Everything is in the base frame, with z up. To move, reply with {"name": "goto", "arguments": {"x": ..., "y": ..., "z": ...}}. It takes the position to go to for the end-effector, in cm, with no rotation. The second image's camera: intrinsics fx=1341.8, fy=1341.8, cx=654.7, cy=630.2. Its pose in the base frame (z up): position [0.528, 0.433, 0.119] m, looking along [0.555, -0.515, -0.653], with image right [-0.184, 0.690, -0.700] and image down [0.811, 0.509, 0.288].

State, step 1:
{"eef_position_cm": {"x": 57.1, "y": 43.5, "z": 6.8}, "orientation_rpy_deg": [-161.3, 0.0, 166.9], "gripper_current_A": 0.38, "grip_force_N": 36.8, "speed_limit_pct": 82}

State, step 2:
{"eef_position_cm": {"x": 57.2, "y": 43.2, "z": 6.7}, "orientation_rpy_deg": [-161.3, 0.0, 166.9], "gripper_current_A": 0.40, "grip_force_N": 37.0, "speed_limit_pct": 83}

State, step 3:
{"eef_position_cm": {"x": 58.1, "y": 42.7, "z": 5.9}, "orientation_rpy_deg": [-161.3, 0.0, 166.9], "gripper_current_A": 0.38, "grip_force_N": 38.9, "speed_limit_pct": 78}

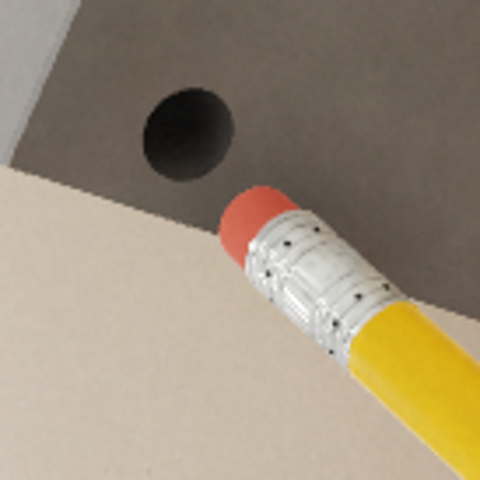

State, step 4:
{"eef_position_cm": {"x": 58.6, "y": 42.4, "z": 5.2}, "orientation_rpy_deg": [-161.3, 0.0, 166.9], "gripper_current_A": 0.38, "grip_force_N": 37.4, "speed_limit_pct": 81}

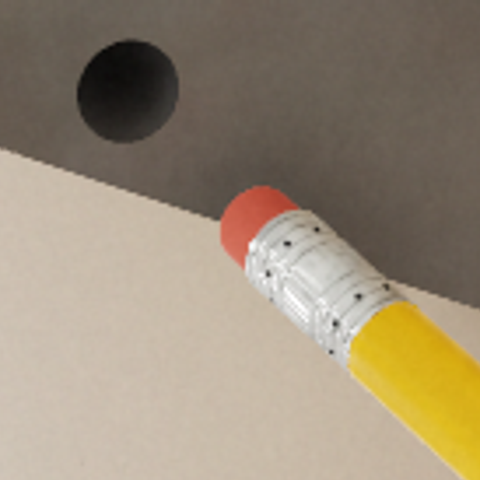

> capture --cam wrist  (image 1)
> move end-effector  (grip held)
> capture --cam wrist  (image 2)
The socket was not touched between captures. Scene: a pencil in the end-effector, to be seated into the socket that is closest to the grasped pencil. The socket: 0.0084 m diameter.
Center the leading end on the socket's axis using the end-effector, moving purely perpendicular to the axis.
{"name": "goto", "arguments": {"x": 58.2, "y": 42.5, "z": 5.5}}

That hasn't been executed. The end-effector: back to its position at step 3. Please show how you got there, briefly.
Now at {"x": 58.6, "y": 42.4, "z": 5.2}
Move by {"x": -0.5, "y": 0.3, "z": 0.7}
x: 58.6 - 0.5 = 58.1
y: 42.4 + 0.3 = 42.7
z: 5.2 + 0.7 = 5.9
So: {"name": "goto", "arguments": {"x": 58.1, "y": 42.7, "z": 5.9}}

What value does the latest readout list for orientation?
[-161.3, 0.0, 166.9]
